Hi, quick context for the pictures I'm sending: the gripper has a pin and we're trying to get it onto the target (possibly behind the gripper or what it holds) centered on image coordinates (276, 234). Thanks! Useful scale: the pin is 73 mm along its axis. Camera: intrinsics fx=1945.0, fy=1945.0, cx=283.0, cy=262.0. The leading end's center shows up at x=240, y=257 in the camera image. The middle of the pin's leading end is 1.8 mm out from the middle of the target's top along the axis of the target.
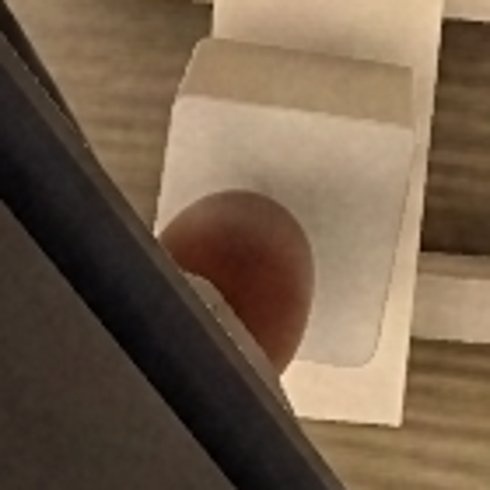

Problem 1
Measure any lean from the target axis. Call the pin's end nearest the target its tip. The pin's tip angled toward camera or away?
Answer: away
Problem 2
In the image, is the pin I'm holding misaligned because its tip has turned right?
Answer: Yes
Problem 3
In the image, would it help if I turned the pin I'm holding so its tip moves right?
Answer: No
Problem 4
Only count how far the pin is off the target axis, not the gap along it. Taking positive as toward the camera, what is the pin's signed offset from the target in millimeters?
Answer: -2.9 mm
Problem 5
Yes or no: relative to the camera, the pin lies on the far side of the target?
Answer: Yes
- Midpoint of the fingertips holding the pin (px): x=119, y=376
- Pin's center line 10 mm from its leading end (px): x=230, y=281
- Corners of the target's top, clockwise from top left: x=175, y=87, x=419, y=128, x=372, y=374, x=139, y=335
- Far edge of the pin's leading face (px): x=227, y=325
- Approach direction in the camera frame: [0.05, -0.34, 0.94]
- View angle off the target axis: 19 degrees
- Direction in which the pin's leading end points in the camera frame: [0.09, -0.27, 0.96]
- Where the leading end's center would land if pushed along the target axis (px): x=241, y=252
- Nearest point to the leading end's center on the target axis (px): x=275, y=239
